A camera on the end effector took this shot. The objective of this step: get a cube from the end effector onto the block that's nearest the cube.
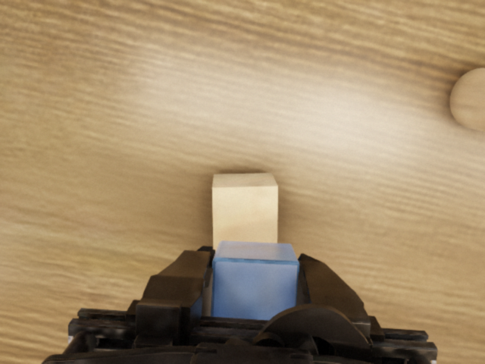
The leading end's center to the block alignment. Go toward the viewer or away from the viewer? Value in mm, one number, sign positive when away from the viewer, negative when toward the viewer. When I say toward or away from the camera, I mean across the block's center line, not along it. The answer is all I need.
-0.7
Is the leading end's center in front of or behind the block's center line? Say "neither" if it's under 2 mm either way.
neither
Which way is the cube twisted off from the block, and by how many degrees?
Clockwise, 3.0°
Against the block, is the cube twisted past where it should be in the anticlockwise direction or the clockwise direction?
clockwise
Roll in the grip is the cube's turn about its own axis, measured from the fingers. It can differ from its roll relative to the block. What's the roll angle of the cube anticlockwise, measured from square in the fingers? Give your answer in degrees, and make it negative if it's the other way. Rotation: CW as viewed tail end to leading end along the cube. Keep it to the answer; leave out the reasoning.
+0.9
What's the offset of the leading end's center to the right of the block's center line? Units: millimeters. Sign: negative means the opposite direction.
+1.9
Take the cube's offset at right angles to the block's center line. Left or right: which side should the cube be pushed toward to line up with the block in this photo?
left
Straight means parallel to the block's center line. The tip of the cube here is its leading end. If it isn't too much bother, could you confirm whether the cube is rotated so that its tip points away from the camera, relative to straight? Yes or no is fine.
Yes
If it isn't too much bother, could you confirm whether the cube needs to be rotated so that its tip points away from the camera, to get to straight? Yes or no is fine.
No
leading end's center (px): (253, 278)
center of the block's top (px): (245, 251)
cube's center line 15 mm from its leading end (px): (253, 289)
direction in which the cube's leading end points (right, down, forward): [0.02, -0.07, 1.00]
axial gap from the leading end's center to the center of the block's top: 27.3 mm
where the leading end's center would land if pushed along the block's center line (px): (249, 252)
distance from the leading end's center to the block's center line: 2.1 mm
